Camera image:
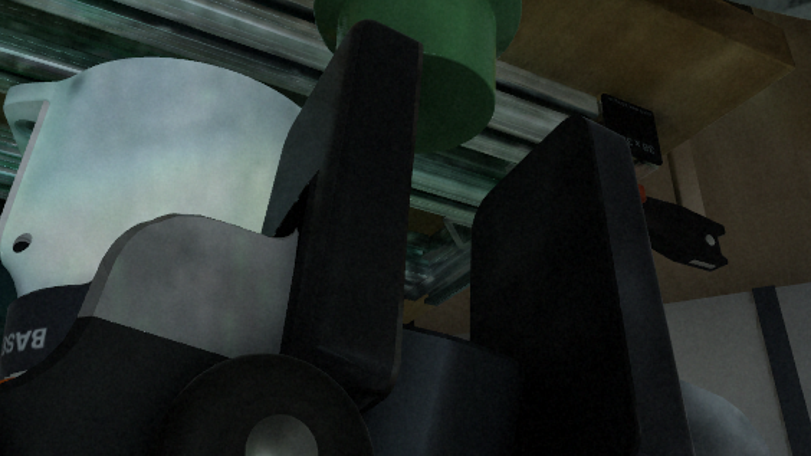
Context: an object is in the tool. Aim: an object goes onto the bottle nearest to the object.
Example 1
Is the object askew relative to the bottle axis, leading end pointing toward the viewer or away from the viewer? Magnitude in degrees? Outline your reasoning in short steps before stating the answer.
If it were straight, the object would be seen about 72° from end-on
It's seen about 82° from end-on
Its back end leans 82 - 72 = 10° away from the viewer, so its leading end points toward the viewer
Final answer: toward, 10 deg

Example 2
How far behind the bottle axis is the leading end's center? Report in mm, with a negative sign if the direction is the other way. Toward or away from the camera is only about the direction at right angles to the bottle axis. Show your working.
Leading end at (411, 345), bottle at (413, 109)
Gap along the axis ≈ 30.6 mm
Pushed straight on, it lands at (418, 100)
Its miss has a component of 8.3 px toward the viewer
Scale that way ≈ 5.09 px/mm
Offset = 8.3 / 5.09 = 1.6 mm
Final answer: -1.6

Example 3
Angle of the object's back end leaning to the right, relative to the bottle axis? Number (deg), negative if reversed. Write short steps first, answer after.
Leading end at (411, 345)
10 mm back along its center line: (389, 450)
If it were straight, that would be at (409, 451)
The difference has a component of 20.0 px to the left
At about 10.82 px/mm, that's 20.0 / 10.82 = 1.8 mm
Its back end leans asin(1.8 / 10) = 10° that way, so its leading end points to the right
Final answer: -10

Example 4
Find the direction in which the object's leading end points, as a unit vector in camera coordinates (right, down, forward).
[0.23, -0.91, 0.34]
